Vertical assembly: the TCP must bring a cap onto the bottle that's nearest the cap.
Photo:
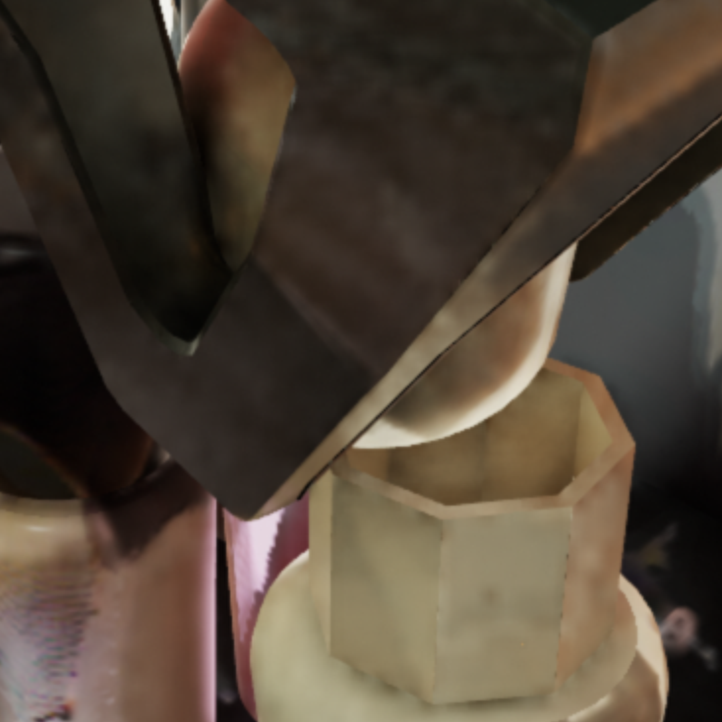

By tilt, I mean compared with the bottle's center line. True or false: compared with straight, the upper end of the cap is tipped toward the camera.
True
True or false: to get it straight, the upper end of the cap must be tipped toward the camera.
False
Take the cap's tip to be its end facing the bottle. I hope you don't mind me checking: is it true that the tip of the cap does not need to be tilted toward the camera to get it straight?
No
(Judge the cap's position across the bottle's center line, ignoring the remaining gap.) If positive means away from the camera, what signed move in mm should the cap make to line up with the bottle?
-3.6 mm
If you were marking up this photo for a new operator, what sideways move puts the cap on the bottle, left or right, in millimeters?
Right, 7.8 mm
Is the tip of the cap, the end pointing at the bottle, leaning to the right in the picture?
No
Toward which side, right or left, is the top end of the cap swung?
right
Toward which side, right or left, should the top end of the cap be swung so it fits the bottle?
left
